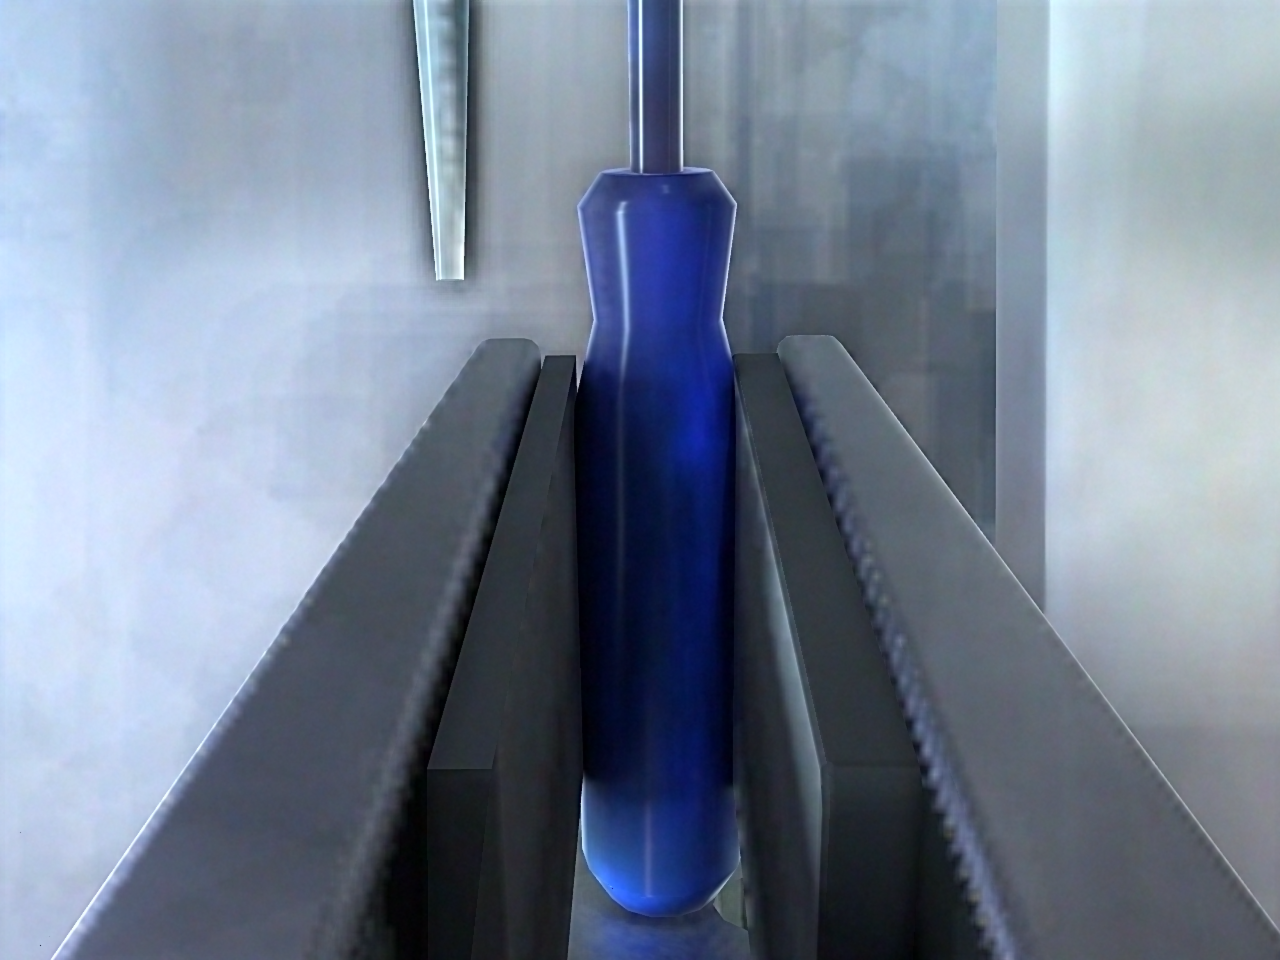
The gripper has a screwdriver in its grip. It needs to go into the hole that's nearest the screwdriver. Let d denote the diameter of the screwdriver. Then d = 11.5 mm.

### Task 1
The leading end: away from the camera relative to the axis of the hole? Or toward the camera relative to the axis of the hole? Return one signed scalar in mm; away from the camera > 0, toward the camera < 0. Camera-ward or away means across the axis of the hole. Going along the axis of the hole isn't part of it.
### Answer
0.0
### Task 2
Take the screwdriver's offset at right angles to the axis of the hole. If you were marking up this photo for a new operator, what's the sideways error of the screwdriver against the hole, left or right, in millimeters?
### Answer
Left, 9.9 mm
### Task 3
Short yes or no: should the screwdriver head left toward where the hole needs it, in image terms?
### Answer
No
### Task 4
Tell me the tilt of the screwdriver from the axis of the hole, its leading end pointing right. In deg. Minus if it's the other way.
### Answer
-1
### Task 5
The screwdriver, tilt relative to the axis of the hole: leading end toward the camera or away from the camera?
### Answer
Away
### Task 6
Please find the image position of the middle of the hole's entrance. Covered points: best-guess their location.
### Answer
[801, 903]
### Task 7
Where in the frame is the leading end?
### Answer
[663, 883]
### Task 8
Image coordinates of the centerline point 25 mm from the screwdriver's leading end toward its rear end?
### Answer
[661, 558]
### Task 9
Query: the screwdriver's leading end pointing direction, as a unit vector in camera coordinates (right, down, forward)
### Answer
[0.01, 0.95, 0.31]
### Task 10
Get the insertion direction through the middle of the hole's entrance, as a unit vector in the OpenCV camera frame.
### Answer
[0.02, 1.00, 0.08]
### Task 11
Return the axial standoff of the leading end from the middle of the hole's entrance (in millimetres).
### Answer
1.3
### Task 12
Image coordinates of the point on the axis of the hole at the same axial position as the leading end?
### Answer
[801, 884]
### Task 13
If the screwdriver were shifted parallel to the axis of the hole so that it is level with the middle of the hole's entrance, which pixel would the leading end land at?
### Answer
[663, 901]
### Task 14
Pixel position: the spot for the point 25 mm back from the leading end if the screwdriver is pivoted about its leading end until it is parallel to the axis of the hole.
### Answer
[657, 537]
